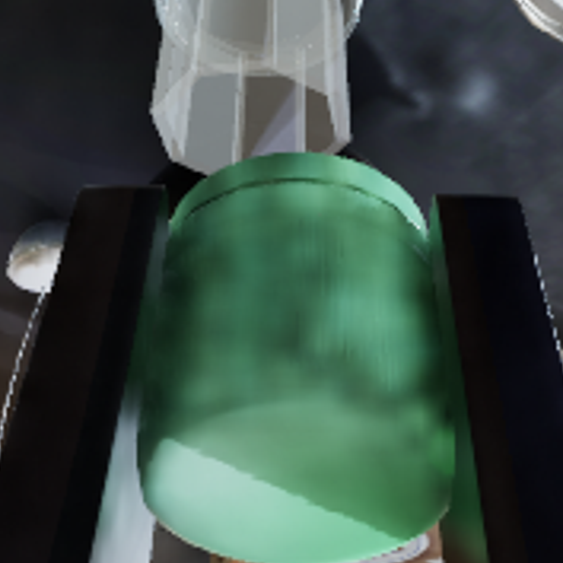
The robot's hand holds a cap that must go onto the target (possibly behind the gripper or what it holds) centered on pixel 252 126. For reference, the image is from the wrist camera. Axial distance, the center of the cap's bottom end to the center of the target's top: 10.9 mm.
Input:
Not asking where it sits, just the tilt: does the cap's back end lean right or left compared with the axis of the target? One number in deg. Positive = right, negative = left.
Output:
-1
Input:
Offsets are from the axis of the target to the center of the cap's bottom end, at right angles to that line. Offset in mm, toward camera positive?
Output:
-4 mm
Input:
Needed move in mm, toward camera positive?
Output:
4 mm
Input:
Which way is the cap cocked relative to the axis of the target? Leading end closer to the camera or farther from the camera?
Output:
farther
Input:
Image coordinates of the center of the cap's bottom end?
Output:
(297, 247)
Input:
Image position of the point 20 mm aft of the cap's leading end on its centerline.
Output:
(296, 454)
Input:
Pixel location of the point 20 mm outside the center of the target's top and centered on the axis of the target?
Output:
(243, 313)
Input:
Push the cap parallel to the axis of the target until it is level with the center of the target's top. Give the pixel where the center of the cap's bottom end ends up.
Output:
(297, 154)
